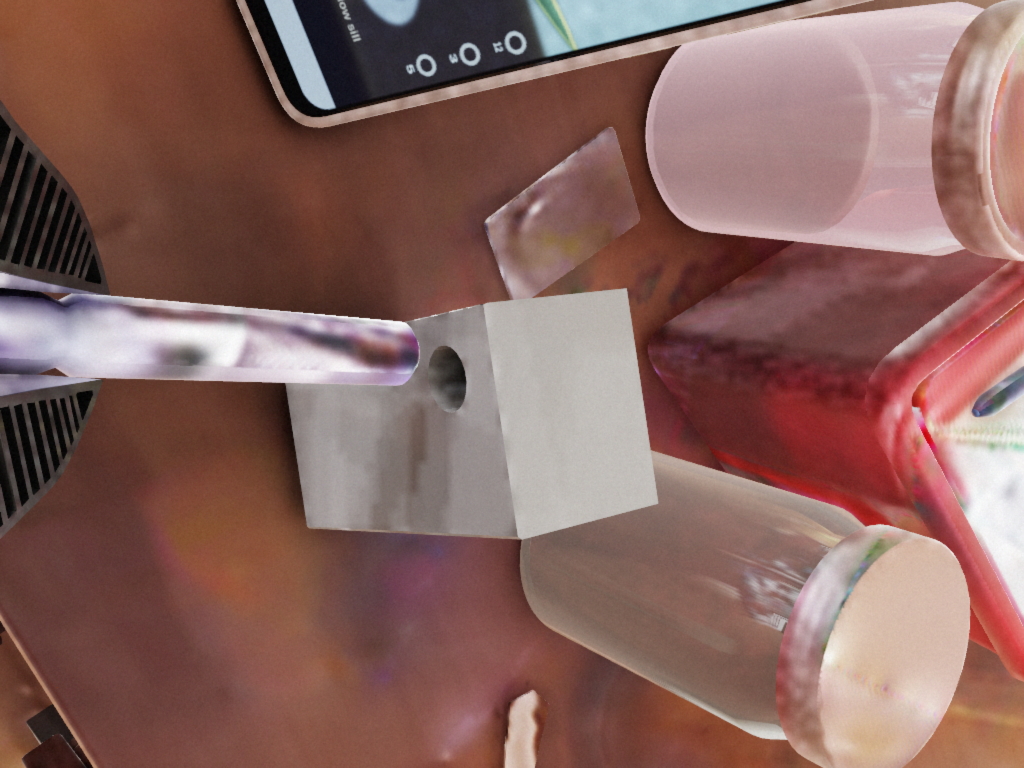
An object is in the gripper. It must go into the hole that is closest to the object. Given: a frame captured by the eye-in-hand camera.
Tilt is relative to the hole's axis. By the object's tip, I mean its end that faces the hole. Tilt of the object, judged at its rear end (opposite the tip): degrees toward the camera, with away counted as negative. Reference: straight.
4.4°
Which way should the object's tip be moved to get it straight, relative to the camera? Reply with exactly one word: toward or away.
toward
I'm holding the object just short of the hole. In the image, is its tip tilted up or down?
Down
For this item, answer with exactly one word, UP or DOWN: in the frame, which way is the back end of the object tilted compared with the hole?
UP
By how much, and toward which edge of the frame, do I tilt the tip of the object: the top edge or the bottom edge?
8.7° toward the top edge
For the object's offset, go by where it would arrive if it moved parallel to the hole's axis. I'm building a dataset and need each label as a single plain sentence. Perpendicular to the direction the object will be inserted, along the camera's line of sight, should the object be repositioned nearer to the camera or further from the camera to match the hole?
It should be repositioned nearer to the camera.
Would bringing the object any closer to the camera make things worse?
No
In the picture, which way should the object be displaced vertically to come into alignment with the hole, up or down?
Down
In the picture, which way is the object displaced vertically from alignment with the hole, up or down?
Up
